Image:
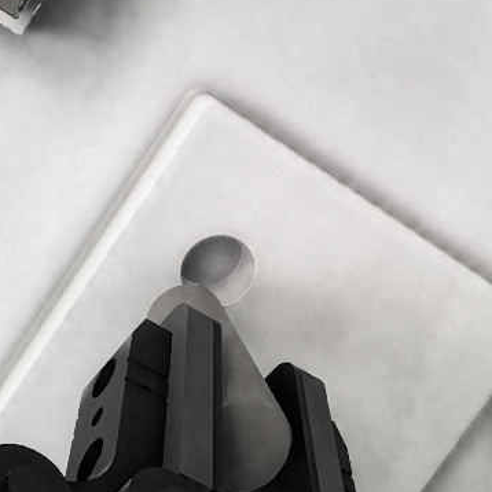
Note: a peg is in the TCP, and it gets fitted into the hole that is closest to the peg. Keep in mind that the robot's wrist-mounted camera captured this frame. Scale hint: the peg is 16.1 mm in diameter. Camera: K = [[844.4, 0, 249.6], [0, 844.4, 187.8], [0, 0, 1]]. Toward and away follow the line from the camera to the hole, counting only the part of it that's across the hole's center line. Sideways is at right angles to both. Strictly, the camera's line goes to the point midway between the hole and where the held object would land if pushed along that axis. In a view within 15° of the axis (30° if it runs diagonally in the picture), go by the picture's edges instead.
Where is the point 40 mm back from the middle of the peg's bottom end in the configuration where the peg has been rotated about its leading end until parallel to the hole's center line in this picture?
[225, 424]
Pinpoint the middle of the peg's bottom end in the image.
[185, 321]
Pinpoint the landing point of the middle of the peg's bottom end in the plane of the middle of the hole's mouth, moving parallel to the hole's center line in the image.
[173, 289]
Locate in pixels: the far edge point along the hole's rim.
[232, 302]
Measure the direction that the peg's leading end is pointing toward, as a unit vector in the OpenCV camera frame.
[-0.24, -0.23, 0.94]
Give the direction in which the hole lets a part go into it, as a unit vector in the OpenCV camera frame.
[-0.23, -0.26, 0.94]
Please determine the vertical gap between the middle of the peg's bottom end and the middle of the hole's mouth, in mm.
17.1 mm
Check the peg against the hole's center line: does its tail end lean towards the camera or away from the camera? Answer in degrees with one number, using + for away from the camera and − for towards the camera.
-1
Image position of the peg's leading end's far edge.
[200, 353]
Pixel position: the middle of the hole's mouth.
[218, 271]
